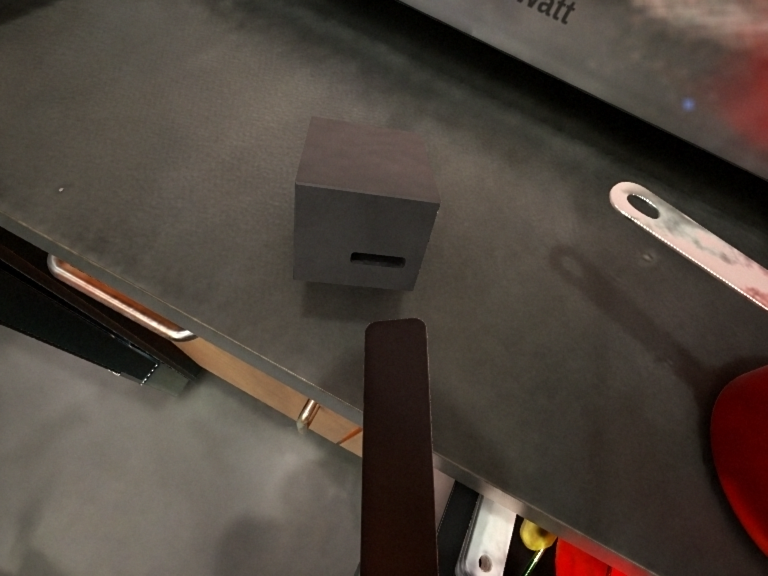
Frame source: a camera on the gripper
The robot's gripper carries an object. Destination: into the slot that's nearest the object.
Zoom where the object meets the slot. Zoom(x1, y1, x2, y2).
zoom(50, 106, 520, 576)
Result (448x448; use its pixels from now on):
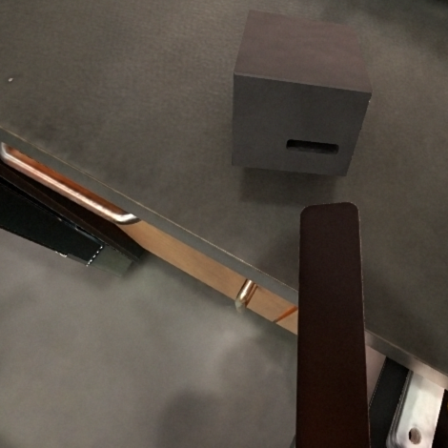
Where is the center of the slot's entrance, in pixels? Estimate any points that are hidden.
(312, 147)
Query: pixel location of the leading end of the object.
(329, 205)
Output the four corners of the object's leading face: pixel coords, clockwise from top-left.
(301, 203), (355, 199), (356, 206), (303, 211)
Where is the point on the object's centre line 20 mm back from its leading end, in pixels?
(330, 279)
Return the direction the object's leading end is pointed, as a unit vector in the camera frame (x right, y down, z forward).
[0.01, -0.67, 0.74]
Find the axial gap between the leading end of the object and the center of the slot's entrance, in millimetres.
23
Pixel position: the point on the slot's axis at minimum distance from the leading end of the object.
(316, 208)
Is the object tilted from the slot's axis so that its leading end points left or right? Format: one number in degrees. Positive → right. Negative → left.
3
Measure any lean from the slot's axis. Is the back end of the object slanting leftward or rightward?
It slants leftward.
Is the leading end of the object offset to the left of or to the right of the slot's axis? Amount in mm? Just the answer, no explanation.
3 mm right
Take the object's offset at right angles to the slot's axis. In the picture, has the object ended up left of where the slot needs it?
No
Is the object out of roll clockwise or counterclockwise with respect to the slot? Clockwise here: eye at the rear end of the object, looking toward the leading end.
counterclockwise
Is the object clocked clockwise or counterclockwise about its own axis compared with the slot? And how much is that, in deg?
18 degrees counterclockwise
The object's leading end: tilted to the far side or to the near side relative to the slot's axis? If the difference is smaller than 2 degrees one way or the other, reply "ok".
ok
